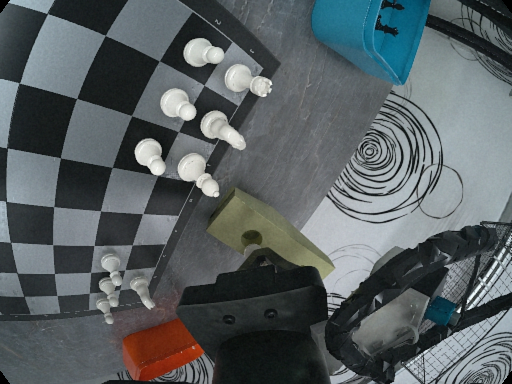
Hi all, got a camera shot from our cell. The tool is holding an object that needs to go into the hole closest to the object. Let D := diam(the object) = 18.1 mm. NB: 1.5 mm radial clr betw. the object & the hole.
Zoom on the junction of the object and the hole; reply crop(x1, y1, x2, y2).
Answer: crop(190, 200, 290, 300)
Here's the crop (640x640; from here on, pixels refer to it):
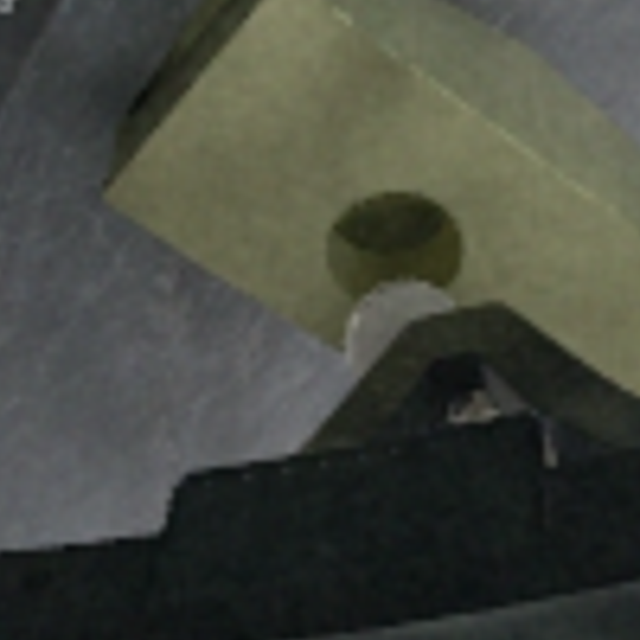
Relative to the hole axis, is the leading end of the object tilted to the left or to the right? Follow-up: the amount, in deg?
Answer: 26.1 deg left
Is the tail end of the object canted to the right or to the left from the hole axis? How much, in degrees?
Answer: 26.1 deg right
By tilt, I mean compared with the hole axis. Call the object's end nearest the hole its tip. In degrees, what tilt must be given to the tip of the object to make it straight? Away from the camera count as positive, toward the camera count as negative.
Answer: -7.7°
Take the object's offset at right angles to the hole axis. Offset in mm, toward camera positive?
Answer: -10.2 mm
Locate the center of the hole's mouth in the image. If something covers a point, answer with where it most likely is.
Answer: x=394, y=252
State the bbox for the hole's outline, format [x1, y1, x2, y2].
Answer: [325, 191, 463, 309]
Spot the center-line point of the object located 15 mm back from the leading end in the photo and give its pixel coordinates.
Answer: x=445, y=368
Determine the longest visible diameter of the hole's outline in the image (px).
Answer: 139
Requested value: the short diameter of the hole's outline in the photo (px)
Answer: 117
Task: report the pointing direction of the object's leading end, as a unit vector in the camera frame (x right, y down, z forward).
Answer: [-0.50, -0.12, 0.86]
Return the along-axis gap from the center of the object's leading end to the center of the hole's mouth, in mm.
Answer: 6.4
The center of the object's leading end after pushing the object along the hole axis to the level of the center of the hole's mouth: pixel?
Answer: x=392, y=308
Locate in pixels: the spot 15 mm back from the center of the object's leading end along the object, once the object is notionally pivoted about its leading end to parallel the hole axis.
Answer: x=401, y=390
